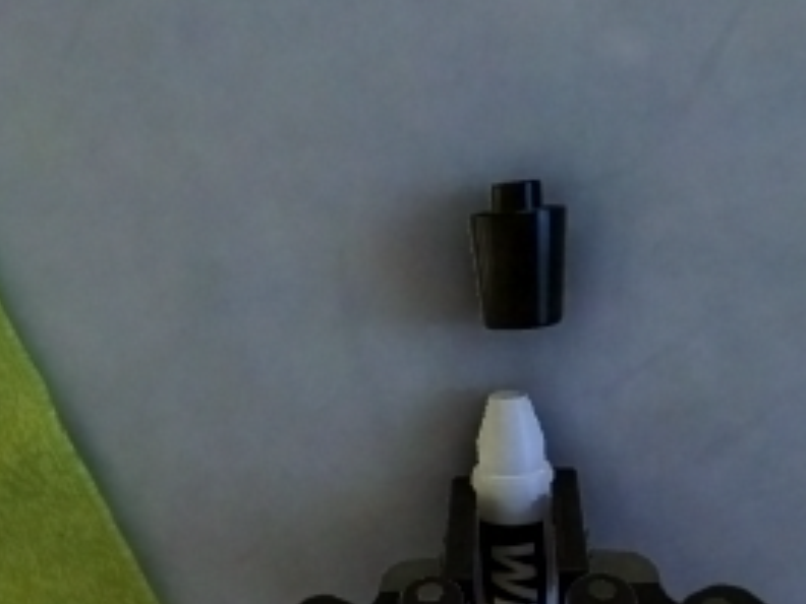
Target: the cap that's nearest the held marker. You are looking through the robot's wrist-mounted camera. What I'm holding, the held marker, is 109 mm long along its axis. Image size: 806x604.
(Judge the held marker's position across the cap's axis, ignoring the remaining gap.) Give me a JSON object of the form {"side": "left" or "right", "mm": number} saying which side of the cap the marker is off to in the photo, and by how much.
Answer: {"side": "left", "mm": 4}
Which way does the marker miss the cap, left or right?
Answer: left
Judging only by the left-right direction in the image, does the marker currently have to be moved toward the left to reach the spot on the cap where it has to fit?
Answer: No
